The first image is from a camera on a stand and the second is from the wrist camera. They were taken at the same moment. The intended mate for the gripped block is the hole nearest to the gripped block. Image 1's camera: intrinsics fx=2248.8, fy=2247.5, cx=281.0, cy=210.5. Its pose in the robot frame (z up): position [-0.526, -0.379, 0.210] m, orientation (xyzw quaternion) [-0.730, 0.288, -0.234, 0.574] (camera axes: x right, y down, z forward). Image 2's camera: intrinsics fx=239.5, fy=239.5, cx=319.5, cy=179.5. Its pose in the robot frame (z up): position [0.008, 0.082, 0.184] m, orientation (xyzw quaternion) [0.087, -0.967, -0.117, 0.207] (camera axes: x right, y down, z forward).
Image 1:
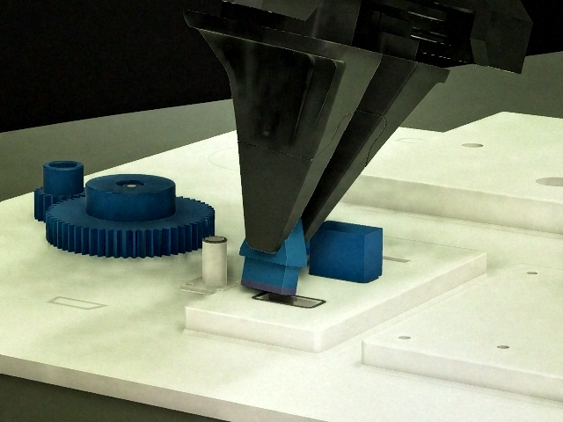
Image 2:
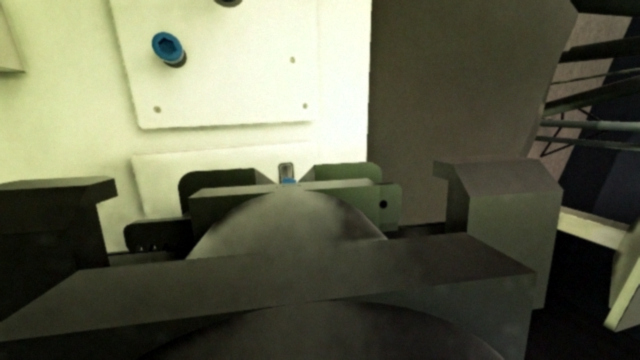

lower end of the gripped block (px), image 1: [267, 290]
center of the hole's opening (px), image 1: [288, 299]
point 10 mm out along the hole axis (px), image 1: [289, 269]
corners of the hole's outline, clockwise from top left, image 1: [256, 297], [269, 292], [321, 301], [309, 306]
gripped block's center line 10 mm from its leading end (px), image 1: [272, 259]
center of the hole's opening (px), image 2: [286, 178]
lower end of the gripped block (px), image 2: [287, 189]
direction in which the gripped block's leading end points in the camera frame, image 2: [-0.14, -0.26, 0.95]
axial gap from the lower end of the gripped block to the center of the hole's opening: 2 mm
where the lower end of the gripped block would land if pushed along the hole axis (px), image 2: [286, 188]
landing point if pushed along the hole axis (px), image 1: [267, 295]

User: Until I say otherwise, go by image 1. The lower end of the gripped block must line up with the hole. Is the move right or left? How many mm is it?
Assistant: 7 mm right

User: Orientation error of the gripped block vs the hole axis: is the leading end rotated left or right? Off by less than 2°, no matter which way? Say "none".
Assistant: left

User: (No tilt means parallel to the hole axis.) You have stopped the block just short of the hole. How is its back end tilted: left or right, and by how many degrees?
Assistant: Right, 9°

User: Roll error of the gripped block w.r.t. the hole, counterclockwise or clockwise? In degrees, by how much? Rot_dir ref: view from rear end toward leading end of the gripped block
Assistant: 12° clockwise

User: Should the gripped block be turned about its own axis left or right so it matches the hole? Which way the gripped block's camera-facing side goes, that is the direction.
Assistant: right

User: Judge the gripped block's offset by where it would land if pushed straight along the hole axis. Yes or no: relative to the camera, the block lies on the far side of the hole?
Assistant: Yes

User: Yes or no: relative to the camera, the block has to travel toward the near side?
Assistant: Yes

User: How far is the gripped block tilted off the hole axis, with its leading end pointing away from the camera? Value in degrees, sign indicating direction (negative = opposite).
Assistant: -12

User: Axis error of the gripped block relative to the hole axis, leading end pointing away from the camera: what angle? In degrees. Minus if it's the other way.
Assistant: -12
